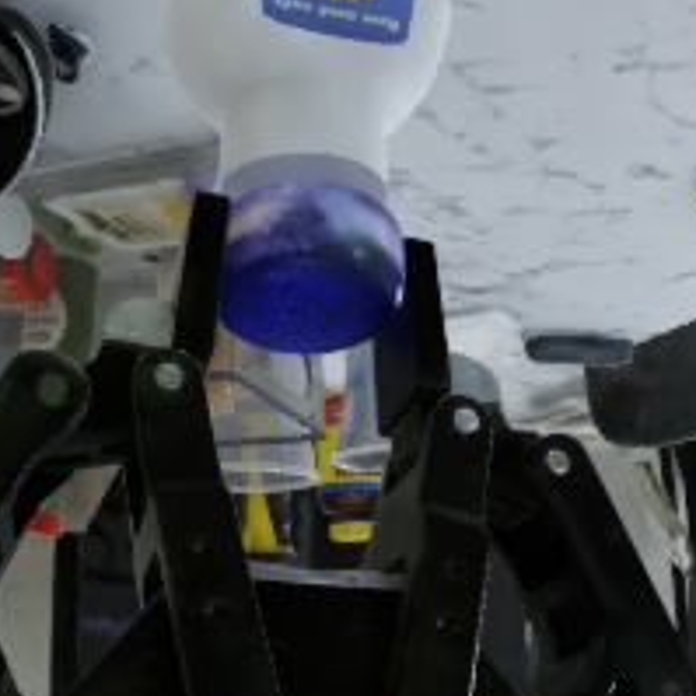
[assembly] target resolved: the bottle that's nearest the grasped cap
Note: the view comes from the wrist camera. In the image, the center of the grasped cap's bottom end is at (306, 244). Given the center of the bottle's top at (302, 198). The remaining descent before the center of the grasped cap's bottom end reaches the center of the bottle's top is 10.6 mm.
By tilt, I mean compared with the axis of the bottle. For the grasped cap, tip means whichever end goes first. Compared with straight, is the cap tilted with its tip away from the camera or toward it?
It's tilted with its tip away from the camera.
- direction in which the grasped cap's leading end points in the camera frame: [-0.04, -0.78, 0.62]
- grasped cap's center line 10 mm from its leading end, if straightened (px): (306, 289)
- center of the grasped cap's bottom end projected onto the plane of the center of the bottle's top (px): (306, 199)
